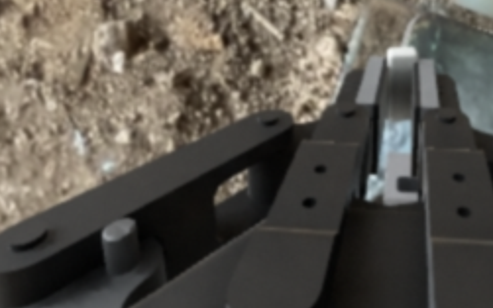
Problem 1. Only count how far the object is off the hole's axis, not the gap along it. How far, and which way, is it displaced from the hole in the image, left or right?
6 mm left

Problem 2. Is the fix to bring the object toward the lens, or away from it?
Toward the lens, 6 mm.

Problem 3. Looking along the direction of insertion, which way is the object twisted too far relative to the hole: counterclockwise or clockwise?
counterclockwise

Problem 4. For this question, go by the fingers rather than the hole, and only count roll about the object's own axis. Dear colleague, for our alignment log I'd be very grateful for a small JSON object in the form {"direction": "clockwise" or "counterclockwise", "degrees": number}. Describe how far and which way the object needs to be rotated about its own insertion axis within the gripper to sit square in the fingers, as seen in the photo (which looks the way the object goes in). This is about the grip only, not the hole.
{"direction": "clockwise", "degrees": 13}

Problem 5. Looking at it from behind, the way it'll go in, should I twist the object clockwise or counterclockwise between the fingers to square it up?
clockwise

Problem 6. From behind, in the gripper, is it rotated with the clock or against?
against
